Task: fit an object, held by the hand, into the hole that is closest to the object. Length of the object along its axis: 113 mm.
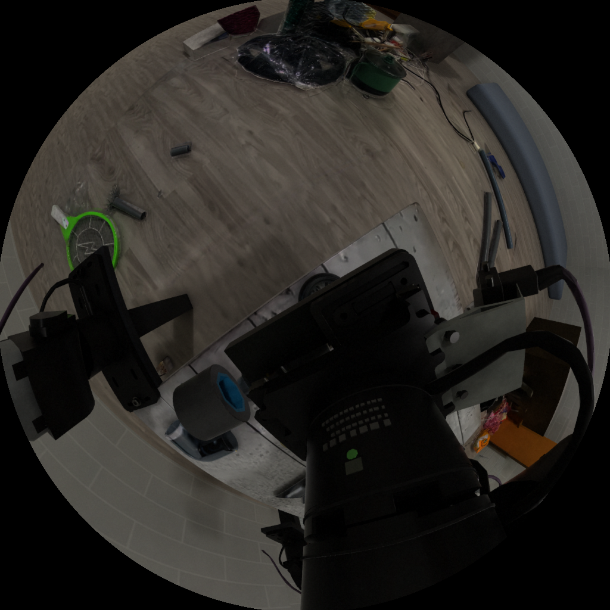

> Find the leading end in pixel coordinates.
(245, 388)
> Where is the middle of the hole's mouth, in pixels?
(231, 392)
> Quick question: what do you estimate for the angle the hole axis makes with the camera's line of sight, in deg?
68 degrees
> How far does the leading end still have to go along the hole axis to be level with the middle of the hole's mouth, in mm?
12.3 mm
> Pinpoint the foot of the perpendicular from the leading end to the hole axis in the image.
(243, 385)
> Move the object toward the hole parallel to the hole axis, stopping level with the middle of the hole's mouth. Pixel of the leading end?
(233, 395)
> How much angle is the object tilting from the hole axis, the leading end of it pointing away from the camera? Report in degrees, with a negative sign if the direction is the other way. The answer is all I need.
-2
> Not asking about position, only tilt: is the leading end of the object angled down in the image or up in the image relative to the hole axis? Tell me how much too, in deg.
Down, 5 degrees
